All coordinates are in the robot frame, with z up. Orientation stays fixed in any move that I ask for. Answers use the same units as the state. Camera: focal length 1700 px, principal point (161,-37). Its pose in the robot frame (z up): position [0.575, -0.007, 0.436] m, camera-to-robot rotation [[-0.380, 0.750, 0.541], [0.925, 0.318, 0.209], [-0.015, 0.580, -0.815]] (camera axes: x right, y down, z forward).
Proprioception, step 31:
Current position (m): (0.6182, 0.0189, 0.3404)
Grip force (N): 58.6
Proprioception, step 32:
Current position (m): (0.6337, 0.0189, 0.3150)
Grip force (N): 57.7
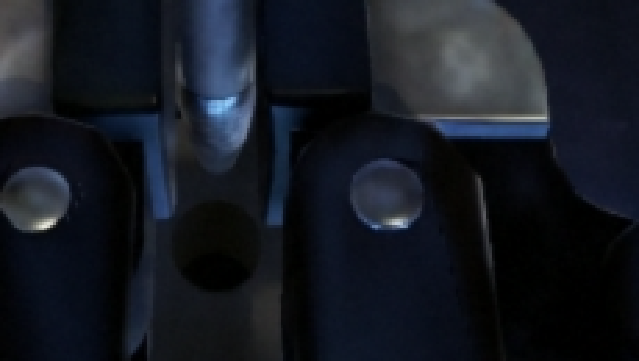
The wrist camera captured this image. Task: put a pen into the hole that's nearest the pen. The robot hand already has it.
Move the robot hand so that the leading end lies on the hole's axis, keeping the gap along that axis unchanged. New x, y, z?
(0.6361, 0.0200, 0.3190)

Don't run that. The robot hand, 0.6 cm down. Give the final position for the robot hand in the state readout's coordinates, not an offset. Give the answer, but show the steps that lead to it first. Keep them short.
Now at (0.6337, 0.0189, 0.3150)
Move by (0.0000, 0.0000, -0.0060)
x: 0.6337 + 0.0000 = 0.6337
y: 0.0189 + 0.0000 = 0.0189
z: 0.3150 - 0.0060 = 0.3090
Answer: (0.6337, 0.0189, 0.3090)

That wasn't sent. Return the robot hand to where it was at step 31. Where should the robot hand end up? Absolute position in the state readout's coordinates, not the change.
(0.6182, 0.0189, 0.3404)
